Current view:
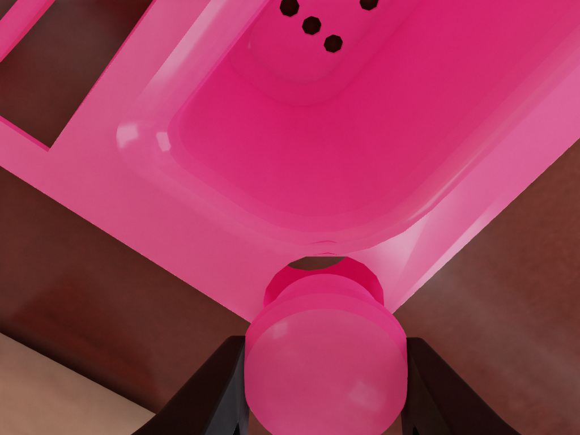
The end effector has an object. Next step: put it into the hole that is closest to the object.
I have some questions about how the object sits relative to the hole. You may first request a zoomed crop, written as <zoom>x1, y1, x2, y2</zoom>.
<zoom>140, 145, 430, 435</zoom>
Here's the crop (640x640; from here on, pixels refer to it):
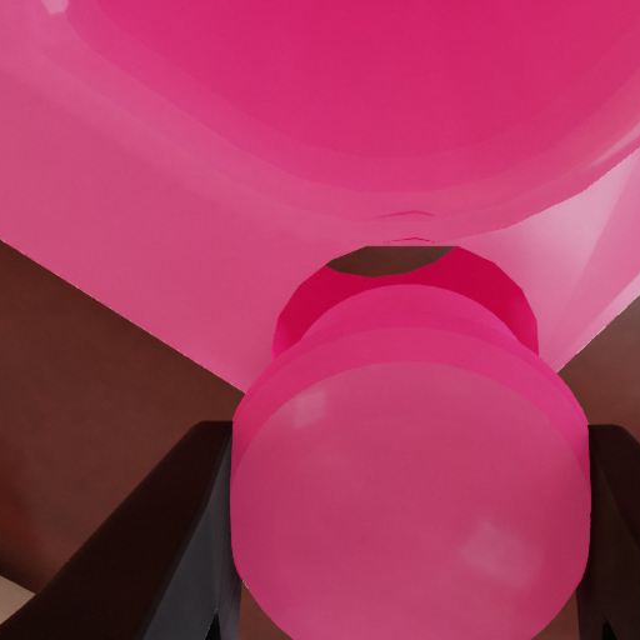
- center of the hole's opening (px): (405, 351)
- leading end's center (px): (409, 400)
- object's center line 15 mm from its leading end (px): (409, 490)
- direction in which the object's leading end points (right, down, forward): [0.05, -0.31, 0.95]
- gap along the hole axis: 5.0 mm
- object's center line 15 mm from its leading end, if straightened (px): (427, 517)
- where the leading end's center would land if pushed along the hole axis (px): (403, 367)

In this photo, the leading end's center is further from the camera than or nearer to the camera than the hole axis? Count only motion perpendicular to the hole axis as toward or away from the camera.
further

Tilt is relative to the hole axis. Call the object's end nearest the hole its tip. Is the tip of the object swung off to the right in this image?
Yes.

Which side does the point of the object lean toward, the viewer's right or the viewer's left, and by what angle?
The viewer's right, 4.2°

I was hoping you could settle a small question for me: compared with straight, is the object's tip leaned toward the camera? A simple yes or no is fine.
No

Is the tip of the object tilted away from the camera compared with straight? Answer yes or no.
yes
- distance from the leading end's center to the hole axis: 1.7 mm
